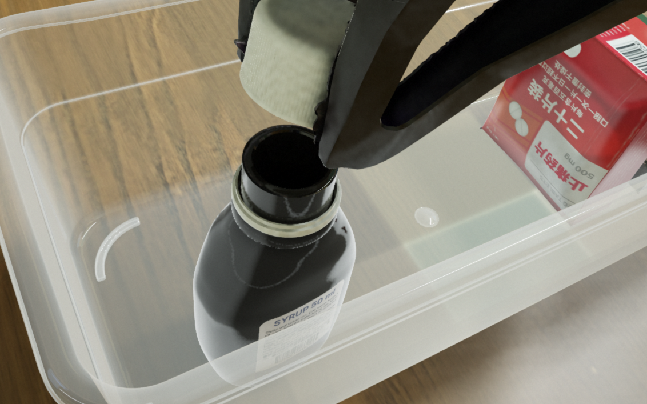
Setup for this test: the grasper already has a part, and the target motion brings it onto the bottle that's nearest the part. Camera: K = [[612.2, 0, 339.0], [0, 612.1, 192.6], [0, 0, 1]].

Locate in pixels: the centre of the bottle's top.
[291, 158]
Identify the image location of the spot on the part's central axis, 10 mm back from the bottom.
[320, 47]
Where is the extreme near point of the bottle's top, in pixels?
[285, 196]
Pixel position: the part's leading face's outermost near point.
[305, 127]
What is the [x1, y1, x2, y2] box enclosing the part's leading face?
[239, 50, 374, 131]
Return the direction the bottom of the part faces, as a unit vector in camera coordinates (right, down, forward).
[-0.27, 0.73, 0.63]
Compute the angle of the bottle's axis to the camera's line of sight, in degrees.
41
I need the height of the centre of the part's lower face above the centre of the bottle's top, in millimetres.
26.7
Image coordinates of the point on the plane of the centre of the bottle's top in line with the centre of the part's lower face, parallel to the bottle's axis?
[296, 167]
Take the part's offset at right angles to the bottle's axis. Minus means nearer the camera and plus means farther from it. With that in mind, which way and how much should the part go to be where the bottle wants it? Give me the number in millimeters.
+2.8 mm
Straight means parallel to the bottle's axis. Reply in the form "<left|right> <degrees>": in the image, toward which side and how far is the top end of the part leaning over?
right 7
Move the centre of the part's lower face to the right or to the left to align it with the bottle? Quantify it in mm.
1.7 mm left
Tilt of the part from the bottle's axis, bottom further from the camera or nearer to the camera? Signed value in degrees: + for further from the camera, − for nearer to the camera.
-11
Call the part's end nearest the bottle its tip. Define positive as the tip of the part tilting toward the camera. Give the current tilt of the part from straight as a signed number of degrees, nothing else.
11
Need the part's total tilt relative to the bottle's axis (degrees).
13
